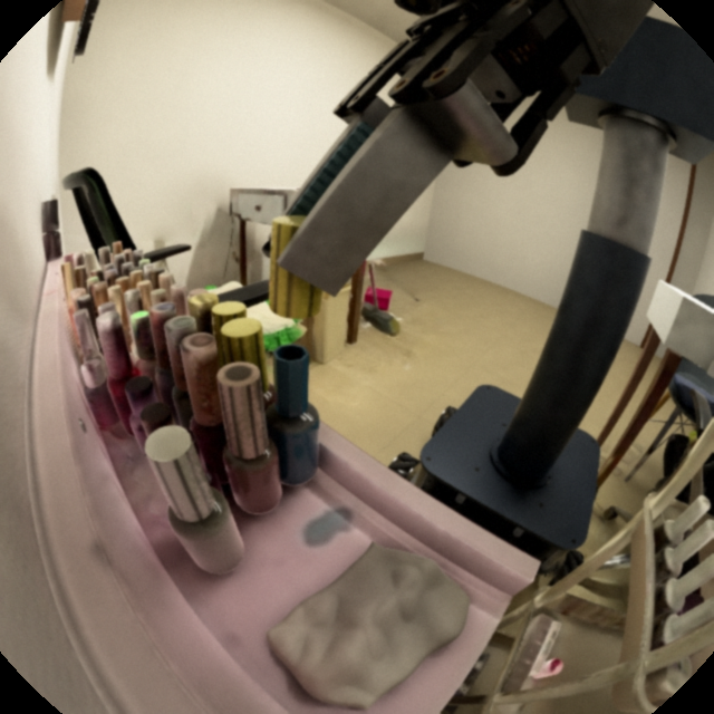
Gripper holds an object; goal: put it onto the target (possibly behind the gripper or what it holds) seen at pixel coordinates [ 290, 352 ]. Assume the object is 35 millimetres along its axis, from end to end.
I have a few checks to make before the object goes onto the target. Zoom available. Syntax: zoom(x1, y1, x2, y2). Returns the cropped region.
zoom(170, 170, 400, 400)
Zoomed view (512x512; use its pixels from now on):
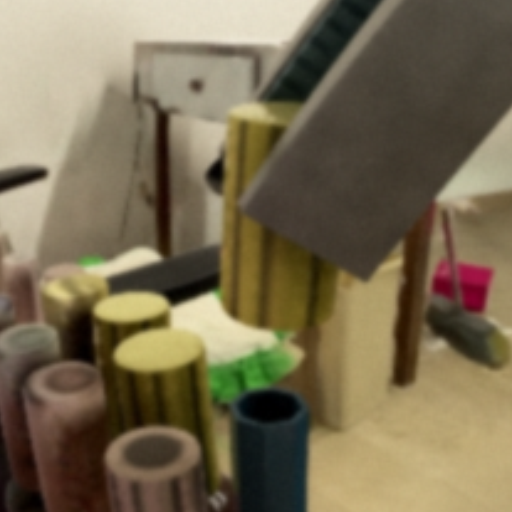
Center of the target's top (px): (269, 405)
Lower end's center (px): (278, 304)
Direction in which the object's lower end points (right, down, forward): [-0.14, 0.82, 0.56]
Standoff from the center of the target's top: 23.3 mm
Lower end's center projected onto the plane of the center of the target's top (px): (276, 415)
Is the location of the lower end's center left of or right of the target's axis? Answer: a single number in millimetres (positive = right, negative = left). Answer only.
1.6
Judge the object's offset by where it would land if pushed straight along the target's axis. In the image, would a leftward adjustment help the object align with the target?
Yes
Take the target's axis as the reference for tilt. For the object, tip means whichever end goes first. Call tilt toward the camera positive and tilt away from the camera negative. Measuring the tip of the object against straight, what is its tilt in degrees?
-4°
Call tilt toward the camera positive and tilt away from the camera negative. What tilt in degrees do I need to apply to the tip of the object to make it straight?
+4°
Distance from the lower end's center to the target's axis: 3.8 mm
